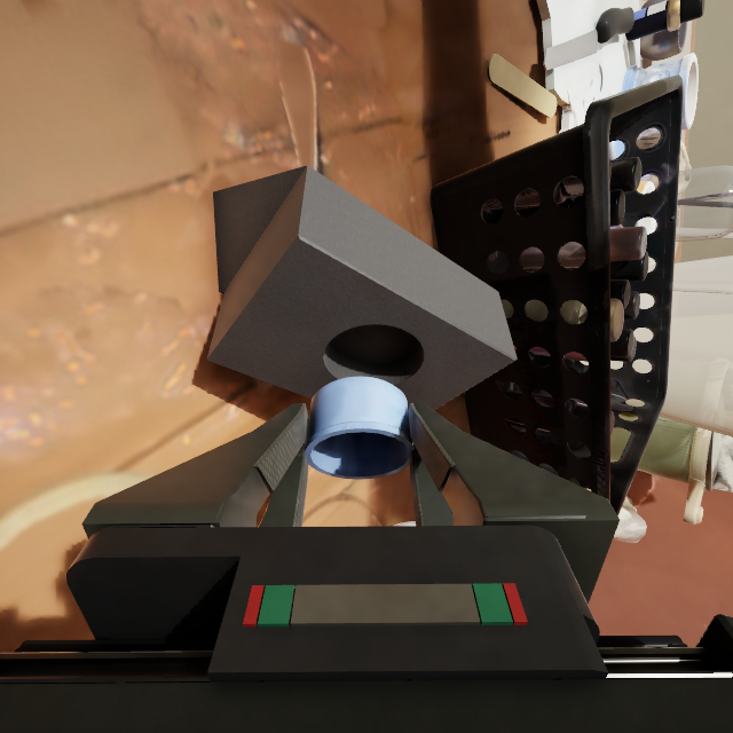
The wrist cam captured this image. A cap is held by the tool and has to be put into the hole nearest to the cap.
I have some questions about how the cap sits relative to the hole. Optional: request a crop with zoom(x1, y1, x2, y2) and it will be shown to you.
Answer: zoom(220, 250, 460, 490)
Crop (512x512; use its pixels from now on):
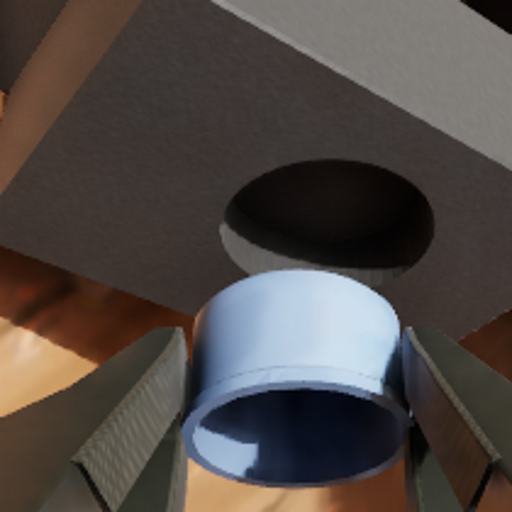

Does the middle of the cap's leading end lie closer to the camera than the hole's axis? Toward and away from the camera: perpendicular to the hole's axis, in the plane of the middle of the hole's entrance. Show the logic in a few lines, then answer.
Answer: Leading end at (296, 323), hole at (327, 232)
Gap along the axis ≈ 15.3 mm
Pushed straight in, it lands at (296, 246)
Its miss has a component of 12.7 px farther from the camera
Scale that way ≈ 3.7 px/mm
Offset = 12.7 / 3.7 = 3.4 mm
Answer: No

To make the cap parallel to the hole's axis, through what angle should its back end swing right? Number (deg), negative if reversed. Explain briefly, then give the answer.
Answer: Leading end at (296, 323)
20 mm back along its center line: (297, 439)
If it were straight, that would be at (296, 440)
The difference has a component of 1.0 px right
At about 6.92 px/mm, that's 1.0 / 6.92 = 0.1 mm
Its back end leans asin(0.1 / 20) = 0° that way
Answer: 0

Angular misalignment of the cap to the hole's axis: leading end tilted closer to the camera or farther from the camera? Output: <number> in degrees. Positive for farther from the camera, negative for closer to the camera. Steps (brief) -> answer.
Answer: If it were straight, the cap would be seen about 57° from end-on
It's seen about 57° from end-on
Its back end leans 57 - 57 = 0°
Answer: 0

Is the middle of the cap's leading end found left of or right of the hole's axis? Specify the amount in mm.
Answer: 5.3 mm left

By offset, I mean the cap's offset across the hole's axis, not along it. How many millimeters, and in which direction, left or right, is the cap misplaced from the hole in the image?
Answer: 5.3 mm, left
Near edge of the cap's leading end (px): (293, 263)
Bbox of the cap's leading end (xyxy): [197, 263, 394, 374]
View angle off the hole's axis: 52 degrees
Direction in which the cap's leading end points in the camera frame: [-0.02, -0.79, 0.61]
